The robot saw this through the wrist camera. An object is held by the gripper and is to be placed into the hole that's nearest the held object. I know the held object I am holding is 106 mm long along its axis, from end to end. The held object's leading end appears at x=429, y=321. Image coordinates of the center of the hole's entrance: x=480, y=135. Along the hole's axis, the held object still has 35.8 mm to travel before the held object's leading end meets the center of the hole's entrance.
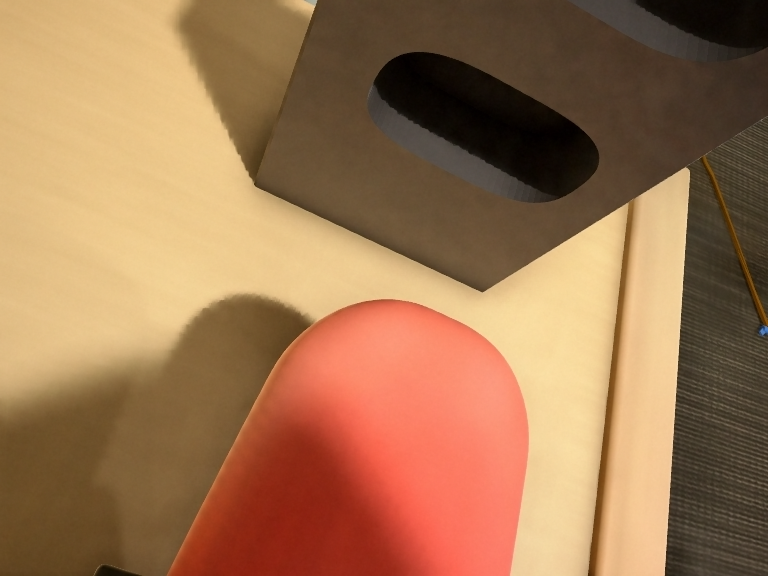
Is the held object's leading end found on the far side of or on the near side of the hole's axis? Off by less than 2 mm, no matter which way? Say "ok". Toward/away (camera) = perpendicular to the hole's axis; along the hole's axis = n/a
near side
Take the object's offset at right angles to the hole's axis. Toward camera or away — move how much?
3.2 mm away from the camera.
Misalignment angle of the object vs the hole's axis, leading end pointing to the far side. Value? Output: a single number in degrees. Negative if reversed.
-1
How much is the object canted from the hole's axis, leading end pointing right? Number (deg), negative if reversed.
1
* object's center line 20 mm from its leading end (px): x=384, y=462
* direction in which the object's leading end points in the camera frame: [0.31, -0.86, 0.40]
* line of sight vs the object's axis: 68 degrees
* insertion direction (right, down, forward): [0.30, -0.86, 0.41]
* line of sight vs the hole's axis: 50 degrees
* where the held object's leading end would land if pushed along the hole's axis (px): x=488, y=124
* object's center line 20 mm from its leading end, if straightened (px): x=386, y=463
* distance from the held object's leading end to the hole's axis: 3.3 mm
